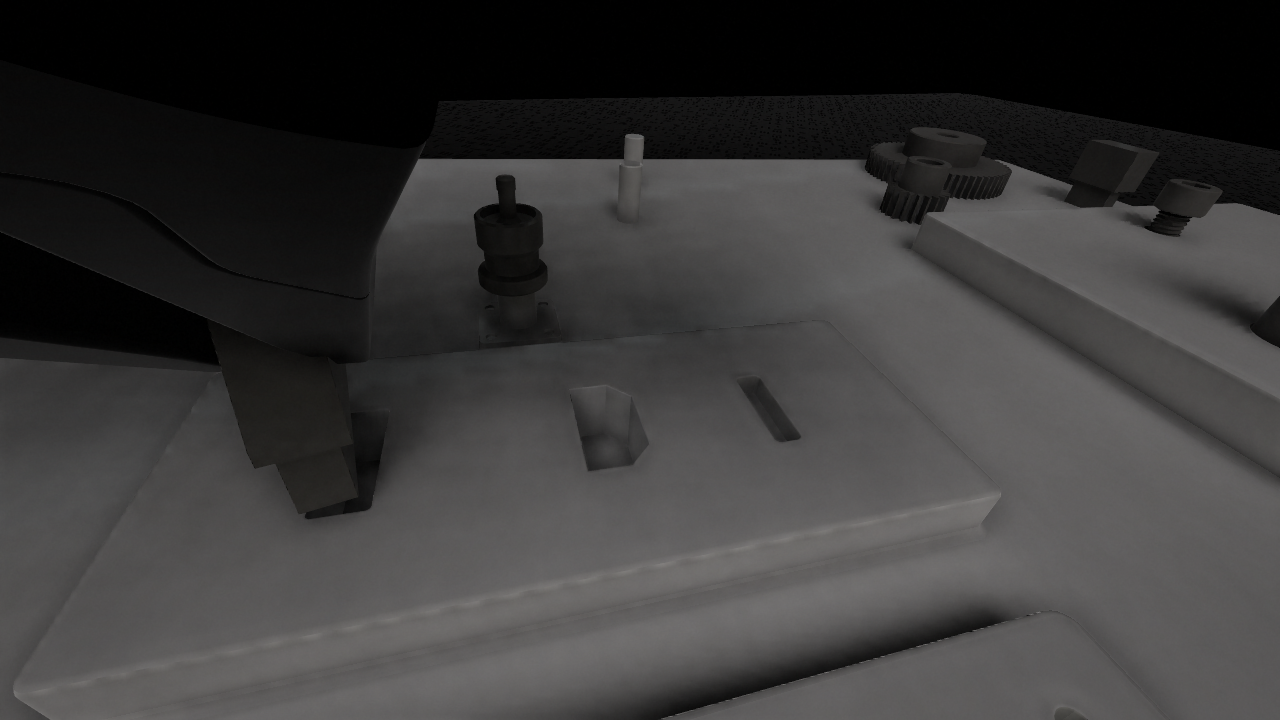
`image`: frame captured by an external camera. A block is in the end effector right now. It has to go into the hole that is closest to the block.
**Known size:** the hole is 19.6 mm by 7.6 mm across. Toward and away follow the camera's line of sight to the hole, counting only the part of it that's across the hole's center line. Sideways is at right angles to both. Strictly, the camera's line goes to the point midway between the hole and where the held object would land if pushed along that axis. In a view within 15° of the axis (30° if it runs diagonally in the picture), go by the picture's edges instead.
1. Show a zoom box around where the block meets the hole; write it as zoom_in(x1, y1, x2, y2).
zoom_in(160, 250, 500, 590)
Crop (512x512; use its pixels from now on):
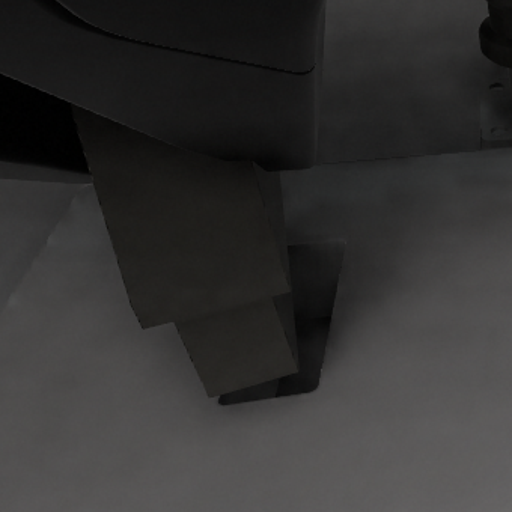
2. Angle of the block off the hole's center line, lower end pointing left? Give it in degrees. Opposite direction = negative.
1.2
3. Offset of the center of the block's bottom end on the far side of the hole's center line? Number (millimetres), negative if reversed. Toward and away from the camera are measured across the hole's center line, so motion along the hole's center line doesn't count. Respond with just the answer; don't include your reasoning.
0
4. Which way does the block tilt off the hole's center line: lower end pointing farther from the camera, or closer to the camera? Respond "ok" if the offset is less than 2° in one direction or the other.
closer
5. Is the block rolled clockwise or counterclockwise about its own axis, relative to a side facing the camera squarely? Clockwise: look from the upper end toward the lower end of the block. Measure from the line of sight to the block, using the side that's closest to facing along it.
clockwise
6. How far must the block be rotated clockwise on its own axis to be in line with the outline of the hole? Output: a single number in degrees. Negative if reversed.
13.2
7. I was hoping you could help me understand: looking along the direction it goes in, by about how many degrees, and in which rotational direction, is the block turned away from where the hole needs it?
13.2° counterclockwise
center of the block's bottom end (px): (252, 312)
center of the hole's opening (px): (288, 312)
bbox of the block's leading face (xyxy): [208, 243, 299, 398]
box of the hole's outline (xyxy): [216, 238, 346, 405]
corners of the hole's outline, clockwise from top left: (265, 247), (346, 238), (316, 389), (216, 405)
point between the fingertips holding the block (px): (200, 133)
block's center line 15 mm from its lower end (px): (199, 173)
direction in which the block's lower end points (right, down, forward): [-0.06, 0.84, 0.55]
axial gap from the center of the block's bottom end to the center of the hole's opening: 2 mm
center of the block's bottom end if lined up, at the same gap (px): (283, 298)
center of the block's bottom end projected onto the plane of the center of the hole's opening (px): (257, 325)
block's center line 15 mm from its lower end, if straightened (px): (196, 179)
